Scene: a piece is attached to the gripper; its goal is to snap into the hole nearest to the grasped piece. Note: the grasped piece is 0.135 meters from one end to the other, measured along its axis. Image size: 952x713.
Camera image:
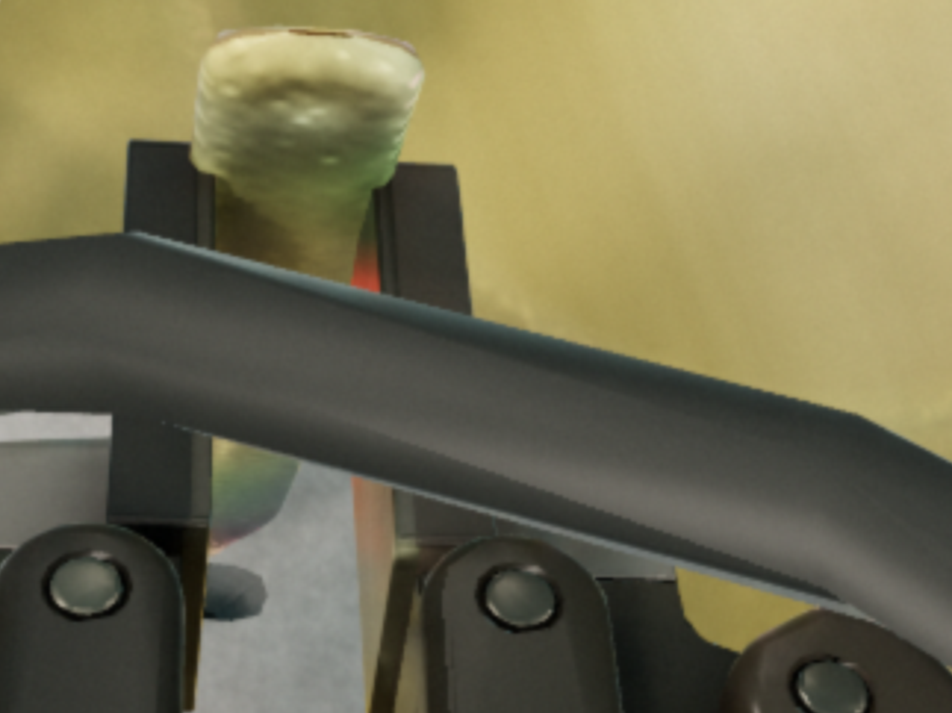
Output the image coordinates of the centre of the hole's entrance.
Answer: x=196, y=590
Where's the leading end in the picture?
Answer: x=209, y=555
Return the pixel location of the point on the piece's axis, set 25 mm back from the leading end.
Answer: x=222, y=498
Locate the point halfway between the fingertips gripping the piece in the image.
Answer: x=281, y=246
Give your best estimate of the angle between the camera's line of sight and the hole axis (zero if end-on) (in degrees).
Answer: 16°
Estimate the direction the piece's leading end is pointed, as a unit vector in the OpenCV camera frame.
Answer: [-0.11, 0.36, 0.93]
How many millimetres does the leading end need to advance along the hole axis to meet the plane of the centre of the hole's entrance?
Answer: 4 mm
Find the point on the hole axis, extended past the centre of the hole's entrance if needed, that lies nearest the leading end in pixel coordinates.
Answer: x=204, y=583
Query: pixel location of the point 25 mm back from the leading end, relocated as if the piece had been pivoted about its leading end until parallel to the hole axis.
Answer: x=256, y=509
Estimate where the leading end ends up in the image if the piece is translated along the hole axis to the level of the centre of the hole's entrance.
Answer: x=201, y=562
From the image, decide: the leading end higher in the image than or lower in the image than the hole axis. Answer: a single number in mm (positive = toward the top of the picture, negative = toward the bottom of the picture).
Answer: 3
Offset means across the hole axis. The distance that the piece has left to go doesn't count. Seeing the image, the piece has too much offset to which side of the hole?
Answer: The right
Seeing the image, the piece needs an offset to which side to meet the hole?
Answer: The left
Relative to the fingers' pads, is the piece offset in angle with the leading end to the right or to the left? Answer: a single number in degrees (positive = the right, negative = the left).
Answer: -1
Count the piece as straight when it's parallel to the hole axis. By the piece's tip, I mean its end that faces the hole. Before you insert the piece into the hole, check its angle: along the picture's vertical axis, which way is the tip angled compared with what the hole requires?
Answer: Down
